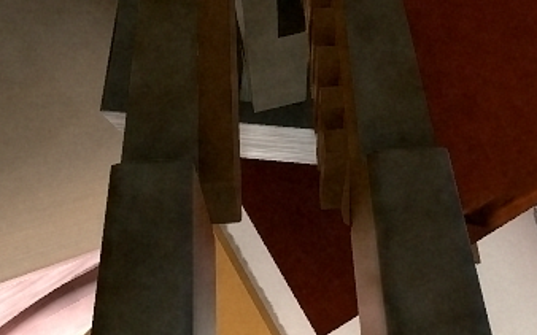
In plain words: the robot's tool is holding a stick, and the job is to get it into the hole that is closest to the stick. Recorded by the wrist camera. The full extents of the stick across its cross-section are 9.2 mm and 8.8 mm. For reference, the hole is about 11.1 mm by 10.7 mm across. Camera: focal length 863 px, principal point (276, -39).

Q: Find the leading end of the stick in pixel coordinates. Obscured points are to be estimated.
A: (274, 83)
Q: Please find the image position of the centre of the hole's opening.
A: (273, 73)
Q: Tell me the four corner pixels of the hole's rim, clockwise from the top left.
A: (245, 42), (306, 47), (301, 106), (239, 100)
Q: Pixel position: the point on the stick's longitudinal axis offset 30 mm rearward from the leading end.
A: (270, 13)
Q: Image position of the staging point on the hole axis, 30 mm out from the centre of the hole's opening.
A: (270, 26)
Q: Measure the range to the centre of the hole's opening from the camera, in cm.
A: 15.7 cm
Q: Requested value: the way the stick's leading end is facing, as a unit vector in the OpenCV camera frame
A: [0.01, 0.47, 0.88]
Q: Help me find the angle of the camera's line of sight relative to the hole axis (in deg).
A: 13°
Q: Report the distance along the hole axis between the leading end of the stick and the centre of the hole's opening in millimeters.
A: Unclear from nearly end-on: about 0 to 14 mm. A side view would help.
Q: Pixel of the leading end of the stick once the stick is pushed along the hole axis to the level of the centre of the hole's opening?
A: (274, 85)
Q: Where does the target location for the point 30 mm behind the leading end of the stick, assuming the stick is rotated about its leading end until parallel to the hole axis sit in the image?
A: (271, 37)
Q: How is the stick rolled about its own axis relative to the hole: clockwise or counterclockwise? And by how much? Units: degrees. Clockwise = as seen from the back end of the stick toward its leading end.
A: counterclockwise, 19°
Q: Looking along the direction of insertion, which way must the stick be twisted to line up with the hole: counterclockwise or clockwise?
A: clockwise
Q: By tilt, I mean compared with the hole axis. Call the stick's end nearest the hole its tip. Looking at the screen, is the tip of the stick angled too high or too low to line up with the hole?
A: Too low
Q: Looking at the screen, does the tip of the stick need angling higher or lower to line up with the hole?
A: Higher
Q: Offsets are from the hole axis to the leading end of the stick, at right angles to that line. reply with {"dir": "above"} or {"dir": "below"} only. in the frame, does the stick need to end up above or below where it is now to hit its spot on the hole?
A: {"dir": "above"}
